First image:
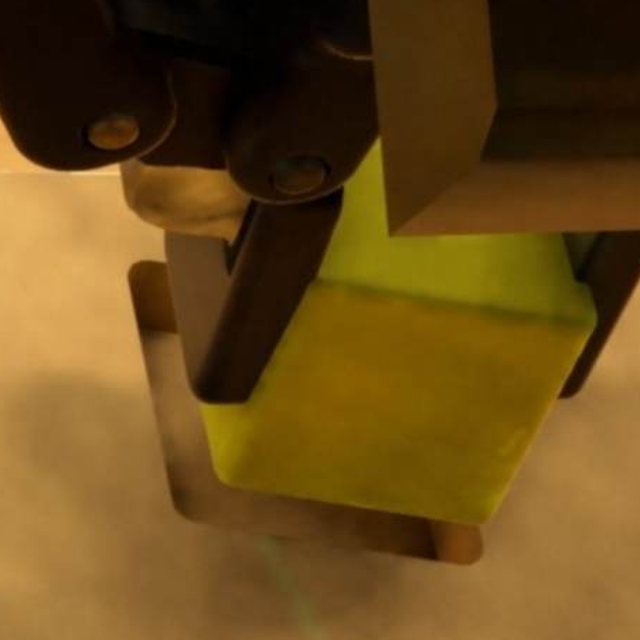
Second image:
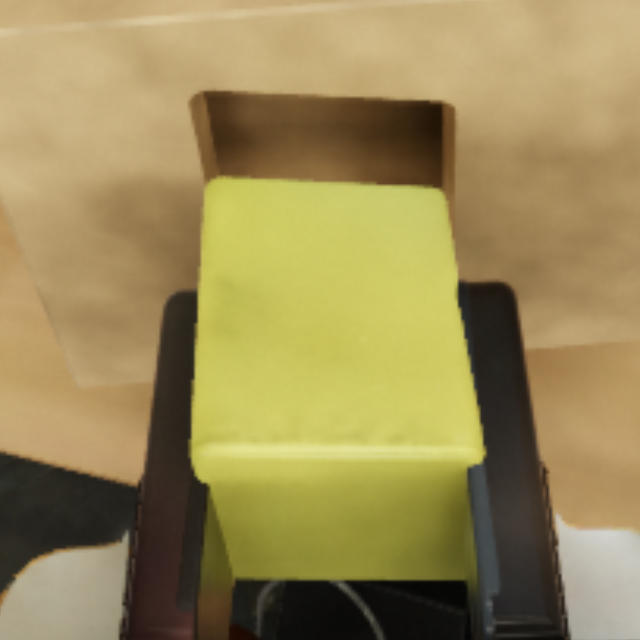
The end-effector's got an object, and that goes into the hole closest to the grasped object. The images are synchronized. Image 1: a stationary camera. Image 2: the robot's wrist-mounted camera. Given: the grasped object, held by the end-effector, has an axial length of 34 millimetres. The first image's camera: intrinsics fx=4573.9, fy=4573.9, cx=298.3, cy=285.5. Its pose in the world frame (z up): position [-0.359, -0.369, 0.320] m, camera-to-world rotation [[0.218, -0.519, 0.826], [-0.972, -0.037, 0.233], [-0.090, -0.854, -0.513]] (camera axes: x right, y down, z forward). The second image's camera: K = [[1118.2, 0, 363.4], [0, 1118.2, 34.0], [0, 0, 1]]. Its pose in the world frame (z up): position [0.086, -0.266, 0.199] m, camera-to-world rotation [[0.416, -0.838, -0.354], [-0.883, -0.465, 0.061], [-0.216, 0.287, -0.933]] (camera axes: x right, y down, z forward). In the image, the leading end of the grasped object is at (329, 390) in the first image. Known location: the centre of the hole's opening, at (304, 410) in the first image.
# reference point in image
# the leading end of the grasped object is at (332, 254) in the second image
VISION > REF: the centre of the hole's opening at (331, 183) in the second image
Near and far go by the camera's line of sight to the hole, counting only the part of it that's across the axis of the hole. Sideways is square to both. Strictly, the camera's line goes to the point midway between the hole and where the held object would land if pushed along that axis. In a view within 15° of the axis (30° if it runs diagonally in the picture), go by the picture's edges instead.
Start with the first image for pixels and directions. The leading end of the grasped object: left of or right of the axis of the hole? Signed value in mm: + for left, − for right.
-1.4

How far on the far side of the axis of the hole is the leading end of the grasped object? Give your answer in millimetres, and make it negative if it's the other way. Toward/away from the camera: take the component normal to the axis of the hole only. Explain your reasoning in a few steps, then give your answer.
The first image: leading end at (329, 390), hole at (304, 410)
The second image: leading end at (332, 254), hole at (331, 183)
Let g be the gap along the axis, d the offset away from the first image's camera, and s the offset to the right in the first image
s ≈ 1.4 mm
In the first image it looks 2.9 mm out along the axis: 0.62 g + 0.78 d = 2.9
In the second image it looks 8.8 mm out along the axis: 0.77 g - 0.55 d + 0.33 s = 8.8
Solving: g = 8.6 mm, d = -3.1 mm
Answer: -3.1

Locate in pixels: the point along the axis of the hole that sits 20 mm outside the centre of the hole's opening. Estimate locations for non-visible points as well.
(359, 296)

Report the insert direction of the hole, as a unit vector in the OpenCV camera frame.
[-0.27, 0.58, 0.77]

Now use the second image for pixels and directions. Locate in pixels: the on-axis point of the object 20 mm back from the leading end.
(339, 399)

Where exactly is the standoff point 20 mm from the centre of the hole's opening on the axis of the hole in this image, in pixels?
(340, 317)

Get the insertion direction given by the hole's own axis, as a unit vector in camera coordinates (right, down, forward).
[-0.07, -0.68, 0.73]

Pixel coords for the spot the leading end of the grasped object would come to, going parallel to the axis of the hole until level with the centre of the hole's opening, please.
(329, 200)

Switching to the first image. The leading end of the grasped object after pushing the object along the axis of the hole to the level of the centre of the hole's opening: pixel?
(305, 438)

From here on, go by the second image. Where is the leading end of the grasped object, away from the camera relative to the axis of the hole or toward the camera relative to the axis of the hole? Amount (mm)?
3.4 mm away

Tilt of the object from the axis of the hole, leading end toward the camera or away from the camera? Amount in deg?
1° away

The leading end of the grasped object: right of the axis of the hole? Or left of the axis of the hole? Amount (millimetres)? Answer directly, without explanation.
0.4 mm left

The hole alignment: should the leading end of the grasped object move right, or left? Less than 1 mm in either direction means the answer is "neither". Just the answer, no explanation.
neither
